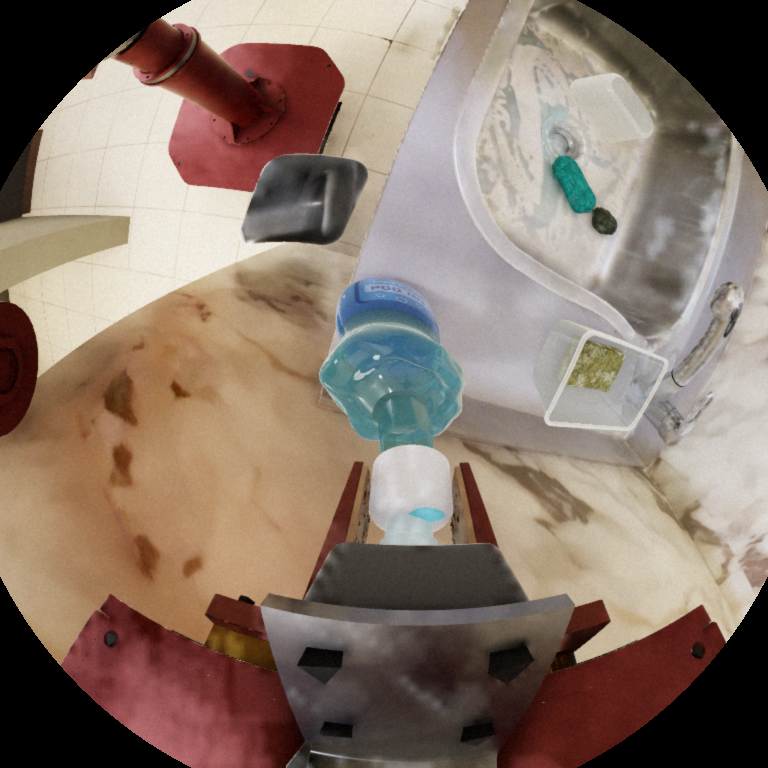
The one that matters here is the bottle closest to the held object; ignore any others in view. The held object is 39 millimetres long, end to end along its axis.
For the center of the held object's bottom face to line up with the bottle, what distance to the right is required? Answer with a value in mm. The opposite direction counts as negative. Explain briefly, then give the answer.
Leading end at (411, 470), bottle at (406, 445)
Gap along the axis ≈ 15.1 mm
Pushed straight on, it lands at (406, 444)
Its miss has a component of 0.3 px to the right
Scale that way ≈ 2.27 px/mm
Offset = 0.3 / 2.27 = 0.1 mm
Final answer: -0.1
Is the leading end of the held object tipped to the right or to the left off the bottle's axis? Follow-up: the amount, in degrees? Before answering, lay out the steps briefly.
Leading end at (411, 470)
30 mm back along its center line: (410, 537)
If it were straight, that would be at (421, 534)
The difference has a component of 11.6 px to the left
At about 2.96 px/mm, that's 11.6 / 2.96 = 3.9 mm
Its rear end leans asin(3.9 / 30) = 7° that way, so its leading end points to the right
Final answer: Right, 7 degrees
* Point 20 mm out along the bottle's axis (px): (412, 480)
